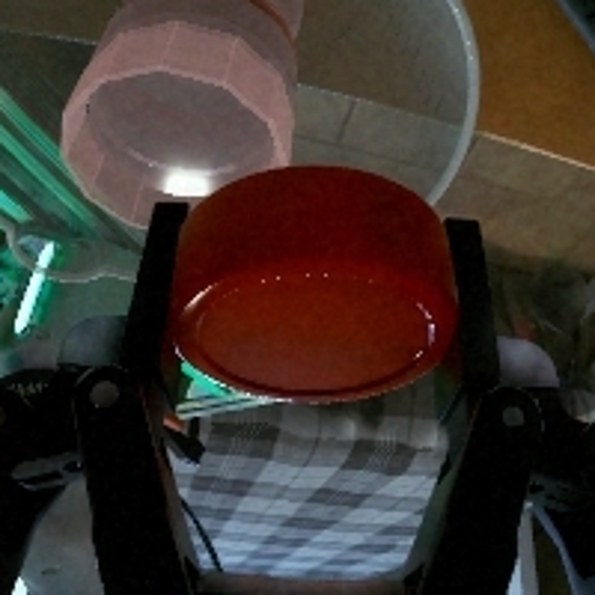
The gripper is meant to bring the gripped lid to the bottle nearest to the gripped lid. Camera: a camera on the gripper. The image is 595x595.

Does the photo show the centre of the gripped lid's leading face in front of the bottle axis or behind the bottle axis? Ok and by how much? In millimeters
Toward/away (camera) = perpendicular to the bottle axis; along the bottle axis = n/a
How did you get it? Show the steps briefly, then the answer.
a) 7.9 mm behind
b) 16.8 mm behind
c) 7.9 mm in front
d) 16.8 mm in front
Leading end at (312, 261), bottle at (170, 162)
Gap along the axis ≈ 14.2 mm
Pushed straight on, it lands at (314, 208)
Its miss has a component of 26.1 px away from the viewer
Scale that way ≈ 3.32 px/mm
Offset = 26.1 / 3.32 = 7.9 mm
Answer: a
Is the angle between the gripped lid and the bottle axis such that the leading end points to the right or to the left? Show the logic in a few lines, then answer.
Leading end at (312, 261)
10 mm back along its center line: (312, 302)
If it were straight, that would be at (310, 302)
The difference has a component of 1.4 px to the right
At about 5.18 px/mm, that's 1.4 / 5.18 = 0.3 mm
Its tail end leans asin(0.3 / 10) = 2° that way, so its leading end points to the left
Answer: left
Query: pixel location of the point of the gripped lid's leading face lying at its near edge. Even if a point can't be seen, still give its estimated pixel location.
(341, 162)
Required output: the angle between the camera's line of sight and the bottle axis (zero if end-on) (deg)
45°
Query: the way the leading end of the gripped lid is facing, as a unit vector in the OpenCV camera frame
[-0.03, -0.80, 0.61]
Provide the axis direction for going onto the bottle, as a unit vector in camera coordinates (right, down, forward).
[0.00, -0.80, 0.60]
